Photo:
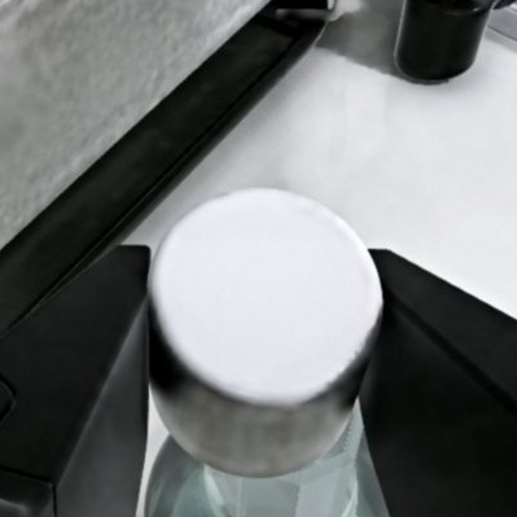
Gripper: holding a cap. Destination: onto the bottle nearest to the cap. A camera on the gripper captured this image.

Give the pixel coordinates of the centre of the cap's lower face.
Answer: x=251, y=371
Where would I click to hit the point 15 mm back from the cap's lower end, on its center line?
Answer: x=260, y=312
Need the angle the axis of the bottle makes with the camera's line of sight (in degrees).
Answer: 28
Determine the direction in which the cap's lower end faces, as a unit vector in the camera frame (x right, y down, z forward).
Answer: [0.02, 0.65, 0.76]
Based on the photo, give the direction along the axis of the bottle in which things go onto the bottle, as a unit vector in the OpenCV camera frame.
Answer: [0.02, 0.74, 0.67]
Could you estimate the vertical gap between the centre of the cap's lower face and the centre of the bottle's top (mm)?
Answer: 8.2
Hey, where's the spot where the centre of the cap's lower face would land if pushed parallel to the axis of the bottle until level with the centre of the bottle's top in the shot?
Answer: x=248, y=407
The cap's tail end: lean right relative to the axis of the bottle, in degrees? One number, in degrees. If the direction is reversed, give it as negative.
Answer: 2
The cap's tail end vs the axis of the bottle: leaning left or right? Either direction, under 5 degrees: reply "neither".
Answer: neither
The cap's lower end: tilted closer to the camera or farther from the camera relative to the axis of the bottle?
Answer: farther
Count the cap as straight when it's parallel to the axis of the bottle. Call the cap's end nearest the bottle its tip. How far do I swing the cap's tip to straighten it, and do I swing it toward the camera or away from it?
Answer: 7°, toward the camera
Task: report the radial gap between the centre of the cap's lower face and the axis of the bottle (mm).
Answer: 5.0
